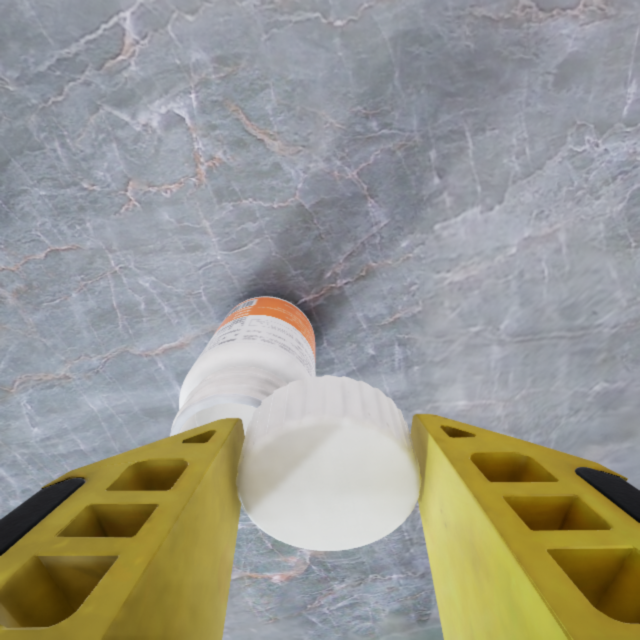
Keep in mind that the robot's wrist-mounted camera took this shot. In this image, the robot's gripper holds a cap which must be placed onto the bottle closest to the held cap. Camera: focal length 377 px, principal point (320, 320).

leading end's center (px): (327, 444)
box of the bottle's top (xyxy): [167, 395, 300, 504]
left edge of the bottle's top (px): (166, 446)
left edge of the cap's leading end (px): (246, 435)
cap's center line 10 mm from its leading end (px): (328, 474)
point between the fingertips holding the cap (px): (326, 433)
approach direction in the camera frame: [-0.02, -0.34, 0.94]
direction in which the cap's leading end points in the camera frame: [0.00, -0.41, 0.91]
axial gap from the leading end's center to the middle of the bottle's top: 3.2 mm
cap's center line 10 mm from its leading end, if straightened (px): (328, 472)
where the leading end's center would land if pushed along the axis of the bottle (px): (327, 436)
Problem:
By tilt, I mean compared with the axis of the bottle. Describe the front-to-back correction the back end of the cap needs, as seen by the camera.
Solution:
Leaning toward the camera
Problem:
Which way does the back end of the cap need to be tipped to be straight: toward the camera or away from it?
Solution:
The back end needs to be tipped toward the camera.
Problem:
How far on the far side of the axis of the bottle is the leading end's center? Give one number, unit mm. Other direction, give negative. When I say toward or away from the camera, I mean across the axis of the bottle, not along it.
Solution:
-8.7
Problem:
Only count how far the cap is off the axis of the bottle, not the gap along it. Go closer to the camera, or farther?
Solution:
Farther.
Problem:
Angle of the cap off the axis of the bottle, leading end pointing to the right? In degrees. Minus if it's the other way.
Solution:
0
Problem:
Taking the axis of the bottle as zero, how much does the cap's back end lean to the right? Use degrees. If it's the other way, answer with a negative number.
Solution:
0
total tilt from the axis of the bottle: 4°
